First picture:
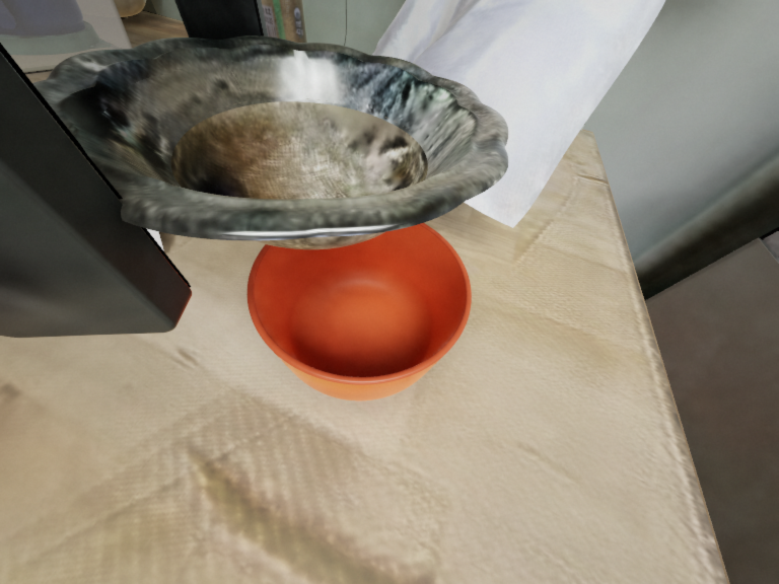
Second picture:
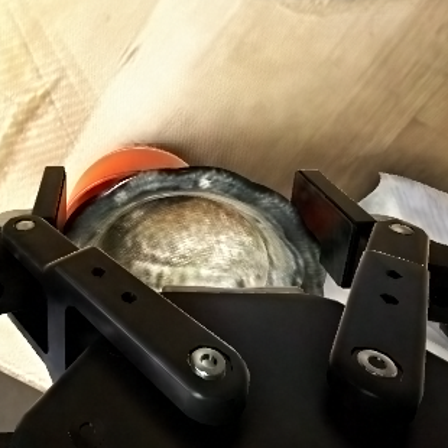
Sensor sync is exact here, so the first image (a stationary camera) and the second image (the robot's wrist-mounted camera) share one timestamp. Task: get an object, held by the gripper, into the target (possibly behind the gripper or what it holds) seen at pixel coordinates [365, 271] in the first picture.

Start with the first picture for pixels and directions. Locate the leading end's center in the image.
(321, 204)

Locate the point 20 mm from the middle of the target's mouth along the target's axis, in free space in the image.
(368, 225)

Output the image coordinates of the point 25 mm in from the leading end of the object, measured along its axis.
(308, 109)

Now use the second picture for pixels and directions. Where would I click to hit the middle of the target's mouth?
(139, 249)

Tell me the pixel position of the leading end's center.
(176, 245)

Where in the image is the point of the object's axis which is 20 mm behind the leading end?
(181, 278)

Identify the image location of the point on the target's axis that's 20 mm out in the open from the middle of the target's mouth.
(140, 278)

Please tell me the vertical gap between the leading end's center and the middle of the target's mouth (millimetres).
17 mm

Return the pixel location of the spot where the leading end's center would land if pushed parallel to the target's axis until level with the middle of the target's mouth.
(172, 223)

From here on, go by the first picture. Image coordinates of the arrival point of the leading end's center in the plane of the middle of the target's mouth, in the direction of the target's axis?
(326, 243)

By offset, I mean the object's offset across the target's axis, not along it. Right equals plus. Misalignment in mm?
-13 mm

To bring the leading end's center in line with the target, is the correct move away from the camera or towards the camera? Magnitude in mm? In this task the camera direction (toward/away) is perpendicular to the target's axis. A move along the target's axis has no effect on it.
Towards, 14 mm

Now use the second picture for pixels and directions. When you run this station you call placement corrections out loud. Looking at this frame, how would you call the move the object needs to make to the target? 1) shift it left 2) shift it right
1

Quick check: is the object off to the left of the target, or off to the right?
It's off to the right.
